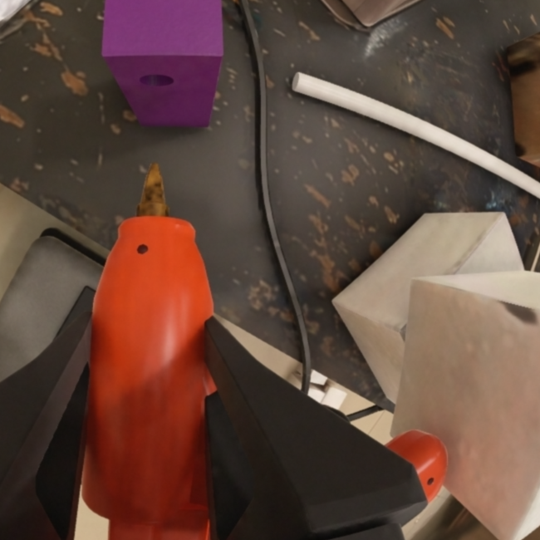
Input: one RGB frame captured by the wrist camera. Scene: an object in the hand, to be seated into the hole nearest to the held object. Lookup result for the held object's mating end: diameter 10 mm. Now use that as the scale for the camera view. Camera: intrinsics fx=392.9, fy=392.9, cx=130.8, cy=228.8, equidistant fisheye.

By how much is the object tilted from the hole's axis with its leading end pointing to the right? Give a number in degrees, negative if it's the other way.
0
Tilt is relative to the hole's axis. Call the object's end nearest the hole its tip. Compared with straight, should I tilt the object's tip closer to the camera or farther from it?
Closer to the camera.
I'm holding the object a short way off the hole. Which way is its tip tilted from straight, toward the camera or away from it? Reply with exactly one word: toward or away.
away
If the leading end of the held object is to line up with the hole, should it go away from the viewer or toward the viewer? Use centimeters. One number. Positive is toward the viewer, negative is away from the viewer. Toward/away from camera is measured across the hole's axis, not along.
-0.2
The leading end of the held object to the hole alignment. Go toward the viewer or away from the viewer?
Away
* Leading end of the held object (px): (154, 164)
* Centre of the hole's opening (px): (156, 80)
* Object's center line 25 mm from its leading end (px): (151, 243)
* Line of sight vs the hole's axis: 70 degrees
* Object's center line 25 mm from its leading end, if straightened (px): (151, 244)
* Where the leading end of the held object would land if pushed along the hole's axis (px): (156, 78)
